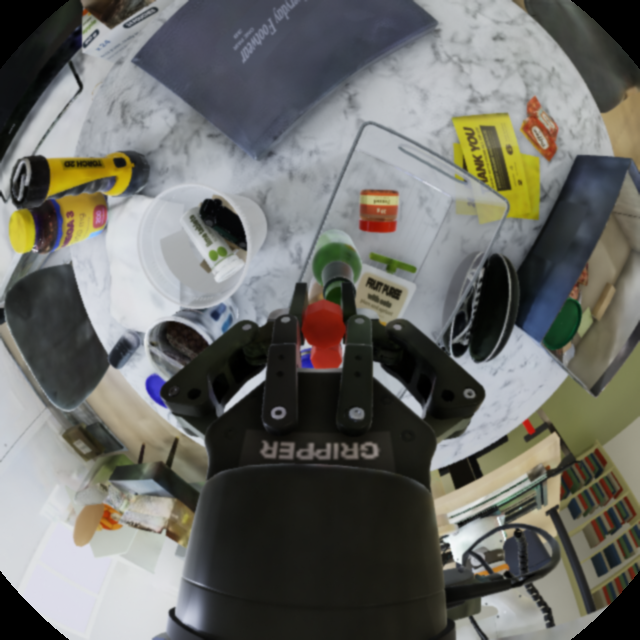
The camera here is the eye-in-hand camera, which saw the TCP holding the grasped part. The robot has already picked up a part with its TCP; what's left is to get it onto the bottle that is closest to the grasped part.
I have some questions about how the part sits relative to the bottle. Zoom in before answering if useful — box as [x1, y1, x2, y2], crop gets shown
[290, 270, 390, 370]
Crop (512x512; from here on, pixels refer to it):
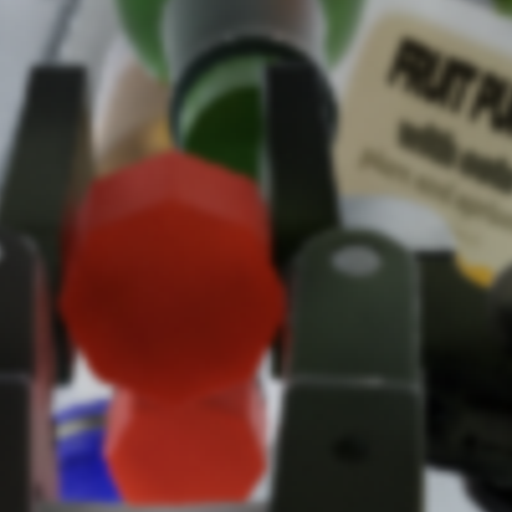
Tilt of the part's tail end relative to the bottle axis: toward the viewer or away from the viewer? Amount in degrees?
3.3° toward
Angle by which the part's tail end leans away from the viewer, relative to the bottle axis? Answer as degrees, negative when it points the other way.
-3.3
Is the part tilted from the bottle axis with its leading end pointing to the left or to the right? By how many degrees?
0.1° right
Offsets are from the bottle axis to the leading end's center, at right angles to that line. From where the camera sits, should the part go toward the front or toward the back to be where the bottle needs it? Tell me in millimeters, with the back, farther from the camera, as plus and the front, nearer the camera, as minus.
+1 mm
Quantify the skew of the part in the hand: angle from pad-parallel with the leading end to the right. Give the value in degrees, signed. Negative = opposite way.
-0.3
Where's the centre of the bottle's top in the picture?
(257, 156)
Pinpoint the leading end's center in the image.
(174, 254)
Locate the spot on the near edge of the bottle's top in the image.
(256, 84)
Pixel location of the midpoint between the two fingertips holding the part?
(178, 131)
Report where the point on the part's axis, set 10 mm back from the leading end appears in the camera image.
(172, 290)
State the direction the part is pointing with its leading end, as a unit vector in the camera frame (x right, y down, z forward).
[0.03, -0.38, 0.92]
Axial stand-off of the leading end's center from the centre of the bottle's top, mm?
32 mm
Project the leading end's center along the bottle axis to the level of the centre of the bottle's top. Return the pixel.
(178, 149)
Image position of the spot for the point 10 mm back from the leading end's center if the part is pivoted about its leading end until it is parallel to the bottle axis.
(172, 295)
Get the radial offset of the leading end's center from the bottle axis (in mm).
11
